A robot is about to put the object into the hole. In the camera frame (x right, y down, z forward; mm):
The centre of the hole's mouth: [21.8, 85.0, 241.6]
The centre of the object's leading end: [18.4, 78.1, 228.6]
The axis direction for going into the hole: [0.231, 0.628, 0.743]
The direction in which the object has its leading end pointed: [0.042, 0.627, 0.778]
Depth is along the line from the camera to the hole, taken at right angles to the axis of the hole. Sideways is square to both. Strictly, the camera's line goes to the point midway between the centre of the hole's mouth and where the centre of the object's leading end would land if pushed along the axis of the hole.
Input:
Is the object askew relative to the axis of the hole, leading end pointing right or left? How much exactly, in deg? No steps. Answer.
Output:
Left, 10°
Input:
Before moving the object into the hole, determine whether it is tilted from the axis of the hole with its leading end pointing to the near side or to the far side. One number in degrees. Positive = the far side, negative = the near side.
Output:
5
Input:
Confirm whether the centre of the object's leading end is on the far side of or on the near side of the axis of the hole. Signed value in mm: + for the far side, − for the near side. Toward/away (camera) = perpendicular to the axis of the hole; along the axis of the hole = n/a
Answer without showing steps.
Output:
-3.0
